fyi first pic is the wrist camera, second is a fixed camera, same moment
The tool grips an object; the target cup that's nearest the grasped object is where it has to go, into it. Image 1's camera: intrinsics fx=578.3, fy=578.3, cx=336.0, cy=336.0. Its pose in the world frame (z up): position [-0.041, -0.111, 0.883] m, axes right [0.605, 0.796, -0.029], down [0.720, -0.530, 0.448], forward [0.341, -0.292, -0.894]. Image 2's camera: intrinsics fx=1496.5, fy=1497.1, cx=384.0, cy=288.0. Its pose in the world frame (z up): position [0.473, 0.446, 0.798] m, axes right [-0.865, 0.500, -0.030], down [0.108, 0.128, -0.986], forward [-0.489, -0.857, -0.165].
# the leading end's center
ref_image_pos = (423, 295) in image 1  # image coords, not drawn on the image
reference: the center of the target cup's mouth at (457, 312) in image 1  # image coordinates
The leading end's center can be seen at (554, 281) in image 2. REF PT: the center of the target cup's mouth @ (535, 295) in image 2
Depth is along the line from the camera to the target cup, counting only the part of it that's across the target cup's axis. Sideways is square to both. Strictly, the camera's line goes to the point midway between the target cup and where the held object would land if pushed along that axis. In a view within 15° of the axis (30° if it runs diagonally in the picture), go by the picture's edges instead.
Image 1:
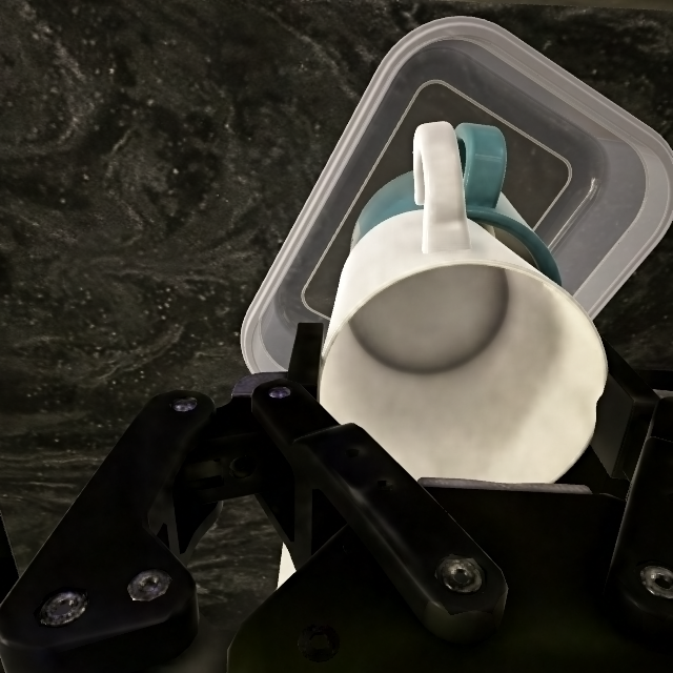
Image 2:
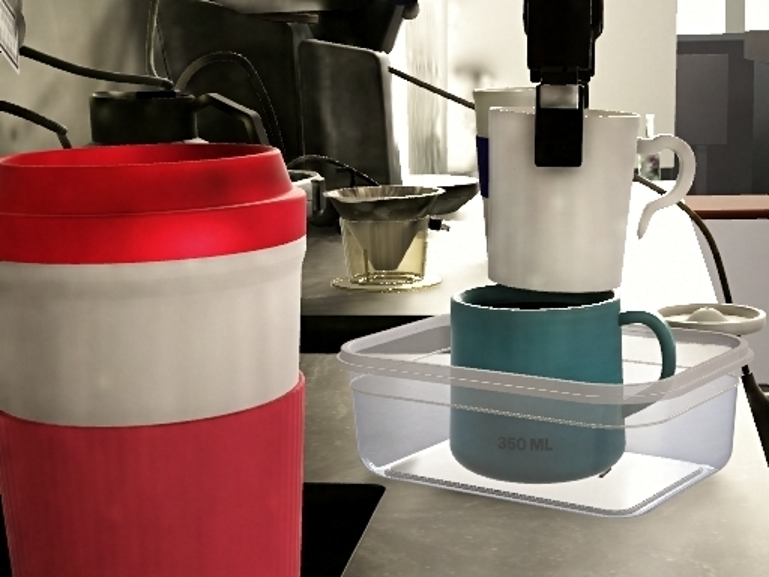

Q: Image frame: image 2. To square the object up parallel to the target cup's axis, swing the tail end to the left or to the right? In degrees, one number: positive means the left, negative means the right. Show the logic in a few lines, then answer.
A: Leading end at (554, 281)
50 mm back along its center line: (560, 179)
If it were straight, that would be at (552, 179)
The difference has a component of 7.4 px to the right
At about 2.08 px/mm, that's 7.4 / 2.08 = 3.6 mm
Its tail end leans asin(3.6 / 50) = 4° that way, so its leading end points to the left
Answer: 4

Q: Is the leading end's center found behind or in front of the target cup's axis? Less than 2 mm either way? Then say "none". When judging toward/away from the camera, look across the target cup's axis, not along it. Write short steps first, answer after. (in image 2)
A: Image 2: leading end at (554, 281), target cup at (535, 295)
Image 1: leading end at (423, 295), target cup at (457, 312)
Let g be the gap along the axis, d the offset away from image 2's camera, and s the offset to the right in image 2
s ≈ 9.3 mm
In image 2 it looks 6.6 mm out along the axis: 0.99 g + 0.17 d = 6.6
In image 1 it looks -9.4 mm across the axis (right is positive): -0.92 d + 0.39 s = -9.4
Solving: g = 4.2 mm, d = 14.2 mm
Answer: Behind
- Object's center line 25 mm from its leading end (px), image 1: (431, 318)
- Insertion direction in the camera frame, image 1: [0.03, -0.45, 0.89]
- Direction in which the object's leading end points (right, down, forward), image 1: [0.03, -0.38, 0.92]
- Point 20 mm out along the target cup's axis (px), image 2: (534, 253)
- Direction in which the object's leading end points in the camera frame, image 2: [-0.04, 0.98, 0.17]
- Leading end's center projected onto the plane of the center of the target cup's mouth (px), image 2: (554, 289)
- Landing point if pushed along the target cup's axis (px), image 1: (422, 290)

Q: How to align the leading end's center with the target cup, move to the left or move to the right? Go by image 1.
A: Right

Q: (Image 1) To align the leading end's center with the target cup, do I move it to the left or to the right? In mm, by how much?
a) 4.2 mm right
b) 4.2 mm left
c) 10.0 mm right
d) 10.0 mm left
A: c
